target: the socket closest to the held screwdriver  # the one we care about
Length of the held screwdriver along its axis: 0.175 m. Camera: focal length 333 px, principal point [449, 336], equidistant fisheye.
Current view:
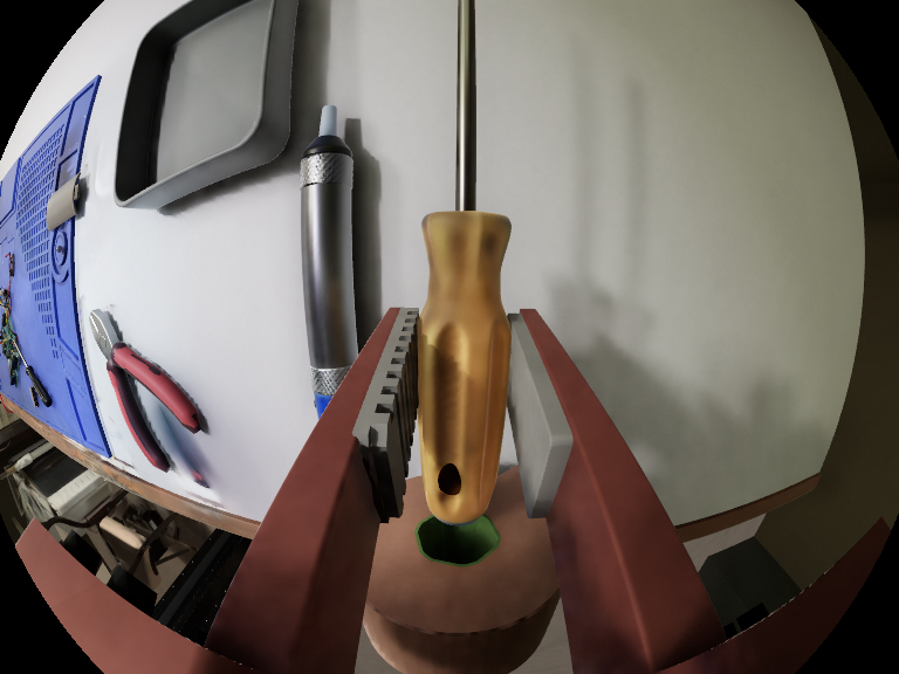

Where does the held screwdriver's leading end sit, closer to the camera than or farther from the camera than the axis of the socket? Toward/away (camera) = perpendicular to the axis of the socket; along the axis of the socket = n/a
Farther
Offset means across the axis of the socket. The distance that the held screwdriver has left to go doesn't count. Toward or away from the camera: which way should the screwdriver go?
Toward the camera
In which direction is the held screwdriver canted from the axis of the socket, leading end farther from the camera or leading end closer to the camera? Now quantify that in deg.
Farther, 3°
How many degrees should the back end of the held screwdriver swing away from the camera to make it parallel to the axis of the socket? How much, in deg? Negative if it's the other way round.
3
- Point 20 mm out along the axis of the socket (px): [457, 479]
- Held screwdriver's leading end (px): [457, 512]
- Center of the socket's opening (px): [457, 534]
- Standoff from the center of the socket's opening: 0.4 cm
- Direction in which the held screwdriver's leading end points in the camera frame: [-0.01, 0.97, 0.26]
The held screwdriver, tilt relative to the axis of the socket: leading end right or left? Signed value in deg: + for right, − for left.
-1
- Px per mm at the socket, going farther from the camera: 2.5
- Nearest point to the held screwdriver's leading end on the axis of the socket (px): [457, 526]
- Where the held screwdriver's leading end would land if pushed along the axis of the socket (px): [457, 521]
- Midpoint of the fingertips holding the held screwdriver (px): [462, 346]
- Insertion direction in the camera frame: [0.00, 0.98, 0.21]
